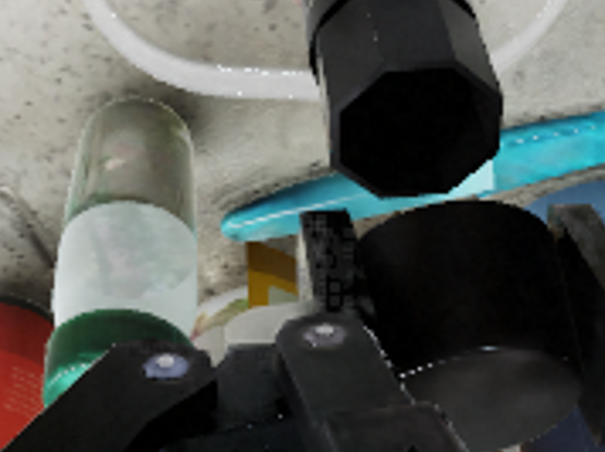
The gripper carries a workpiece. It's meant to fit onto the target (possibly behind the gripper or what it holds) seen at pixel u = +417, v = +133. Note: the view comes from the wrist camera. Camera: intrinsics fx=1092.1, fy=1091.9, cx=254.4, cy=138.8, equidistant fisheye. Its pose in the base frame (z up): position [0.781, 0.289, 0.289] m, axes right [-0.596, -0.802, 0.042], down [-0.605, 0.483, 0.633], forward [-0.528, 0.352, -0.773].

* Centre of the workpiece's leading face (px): [447, 267]
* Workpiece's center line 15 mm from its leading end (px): [460, 349]
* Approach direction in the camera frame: [-0.04, -0.63, 0.77]
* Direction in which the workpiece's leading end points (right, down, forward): [-0.03, -0.73, 0.68]
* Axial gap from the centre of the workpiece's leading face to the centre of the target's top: 15 mm
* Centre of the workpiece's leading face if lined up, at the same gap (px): [432, 196]
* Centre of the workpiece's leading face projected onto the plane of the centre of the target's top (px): [431, 203]
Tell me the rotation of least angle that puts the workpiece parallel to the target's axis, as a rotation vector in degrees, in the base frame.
[5, 6, 0]
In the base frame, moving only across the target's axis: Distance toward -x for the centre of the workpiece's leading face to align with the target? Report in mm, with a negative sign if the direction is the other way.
-14
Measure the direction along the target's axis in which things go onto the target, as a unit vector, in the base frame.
[0.00, 0.00, -1.00]
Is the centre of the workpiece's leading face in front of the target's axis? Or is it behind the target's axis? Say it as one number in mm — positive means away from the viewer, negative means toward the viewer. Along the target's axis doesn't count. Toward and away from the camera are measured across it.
+16
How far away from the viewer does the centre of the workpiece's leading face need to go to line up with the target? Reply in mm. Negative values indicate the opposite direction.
-16
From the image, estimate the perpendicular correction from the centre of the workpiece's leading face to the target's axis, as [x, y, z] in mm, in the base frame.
[14.4, -5.8, 0.0]
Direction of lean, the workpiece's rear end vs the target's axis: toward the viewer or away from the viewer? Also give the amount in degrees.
7° away
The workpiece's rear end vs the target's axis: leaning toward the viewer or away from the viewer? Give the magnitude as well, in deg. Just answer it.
7° away
